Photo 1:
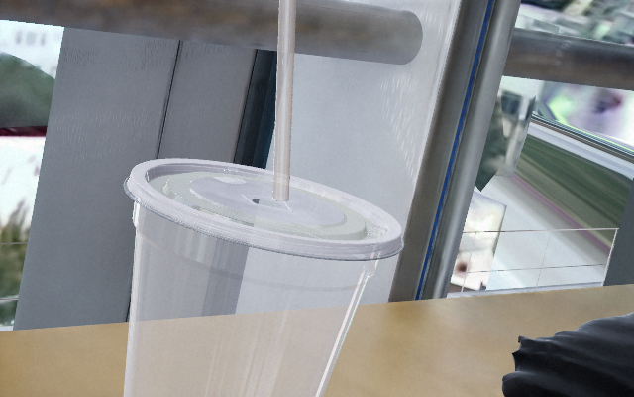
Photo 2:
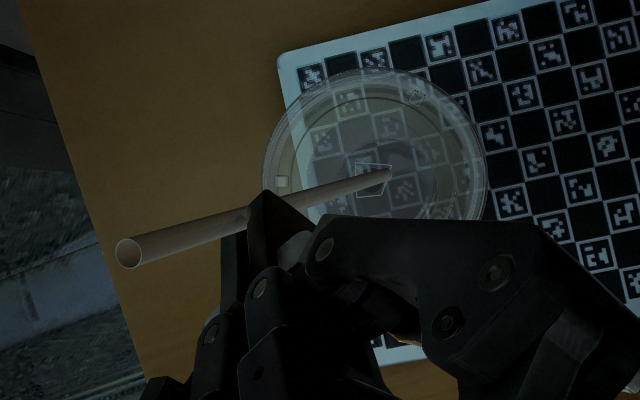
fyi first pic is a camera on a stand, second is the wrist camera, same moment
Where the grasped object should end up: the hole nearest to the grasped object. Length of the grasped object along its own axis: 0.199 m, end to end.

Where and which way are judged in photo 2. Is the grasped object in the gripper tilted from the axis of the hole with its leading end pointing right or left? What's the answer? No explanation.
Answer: right

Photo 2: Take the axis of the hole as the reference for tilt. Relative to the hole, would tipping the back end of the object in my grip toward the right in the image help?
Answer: Yes

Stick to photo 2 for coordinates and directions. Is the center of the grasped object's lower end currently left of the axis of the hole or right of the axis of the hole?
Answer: right

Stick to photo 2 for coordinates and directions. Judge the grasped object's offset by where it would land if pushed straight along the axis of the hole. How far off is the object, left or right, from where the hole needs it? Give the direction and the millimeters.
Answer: 6.5 mm right

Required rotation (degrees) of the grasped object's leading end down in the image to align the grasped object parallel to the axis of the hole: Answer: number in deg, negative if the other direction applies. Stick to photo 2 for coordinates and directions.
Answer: 6
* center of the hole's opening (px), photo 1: (271, 202)
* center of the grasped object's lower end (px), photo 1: (280, 200)
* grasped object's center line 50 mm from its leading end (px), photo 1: (285, 57)
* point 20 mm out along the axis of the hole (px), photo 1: (282, 148)
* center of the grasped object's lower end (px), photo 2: (385, 174)
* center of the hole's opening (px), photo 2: (371, 176)
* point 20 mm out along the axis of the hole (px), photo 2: (367, 174)
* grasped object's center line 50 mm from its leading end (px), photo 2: (352, 184)
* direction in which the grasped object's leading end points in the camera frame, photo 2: [0.33, -0.11, 0.94]
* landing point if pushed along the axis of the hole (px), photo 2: (386, 174)
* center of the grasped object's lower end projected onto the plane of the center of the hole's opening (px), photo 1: (279, 207)
